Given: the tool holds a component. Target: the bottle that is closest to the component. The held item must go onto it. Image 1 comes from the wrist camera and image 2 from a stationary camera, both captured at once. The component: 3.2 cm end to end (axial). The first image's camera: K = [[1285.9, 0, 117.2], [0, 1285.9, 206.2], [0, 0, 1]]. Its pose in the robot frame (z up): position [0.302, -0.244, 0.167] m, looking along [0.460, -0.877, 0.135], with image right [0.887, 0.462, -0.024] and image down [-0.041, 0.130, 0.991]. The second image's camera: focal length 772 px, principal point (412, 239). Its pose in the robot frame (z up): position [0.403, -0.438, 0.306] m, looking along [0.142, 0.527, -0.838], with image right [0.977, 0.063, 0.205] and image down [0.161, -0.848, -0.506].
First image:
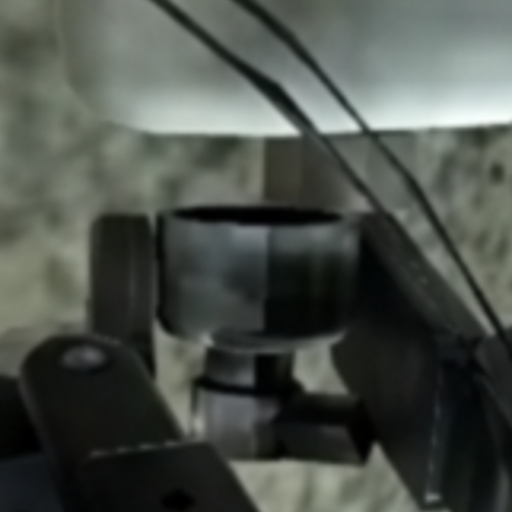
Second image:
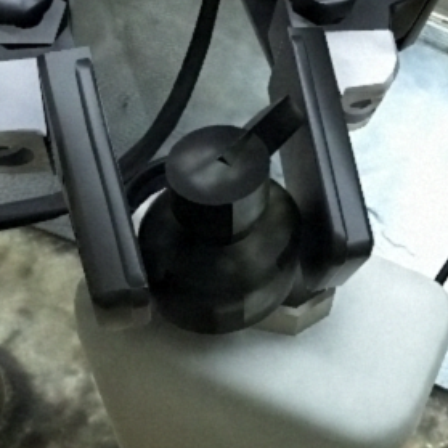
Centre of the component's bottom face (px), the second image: (223, 270)
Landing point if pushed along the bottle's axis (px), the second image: (223, 274)
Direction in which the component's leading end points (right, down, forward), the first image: [0.04, -0.99, -0.13]
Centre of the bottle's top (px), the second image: (285, 264)
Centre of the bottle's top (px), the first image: (340, 200)
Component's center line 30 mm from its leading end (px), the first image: (244, 443)
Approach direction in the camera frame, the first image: [0.02, -0.99, -0.13]
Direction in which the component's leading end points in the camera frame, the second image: [-0.19, 0.50, 0.84]
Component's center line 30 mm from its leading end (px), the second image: (219, 165)
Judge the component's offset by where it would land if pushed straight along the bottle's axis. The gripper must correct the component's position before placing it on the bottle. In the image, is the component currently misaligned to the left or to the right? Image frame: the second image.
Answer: To the left
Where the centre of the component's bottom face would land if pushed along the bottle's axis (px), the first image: (257, 200)
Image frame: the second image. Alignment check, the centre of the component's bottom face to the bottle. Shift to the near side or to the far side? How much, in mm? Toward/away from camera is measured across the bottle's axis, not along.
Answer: Far side, 3 mm
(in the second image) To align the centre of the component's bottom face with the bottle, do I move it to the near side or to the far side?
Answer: Far side
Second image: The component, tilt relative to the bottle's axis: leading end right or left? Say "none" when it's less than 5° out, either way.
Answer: none
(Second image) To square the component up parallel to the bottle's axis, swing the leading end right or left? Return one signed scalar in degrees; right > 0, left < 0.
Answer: -1
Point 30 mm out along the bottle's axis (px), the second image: (300, 162)
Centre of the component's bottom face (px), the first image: (257, 210)
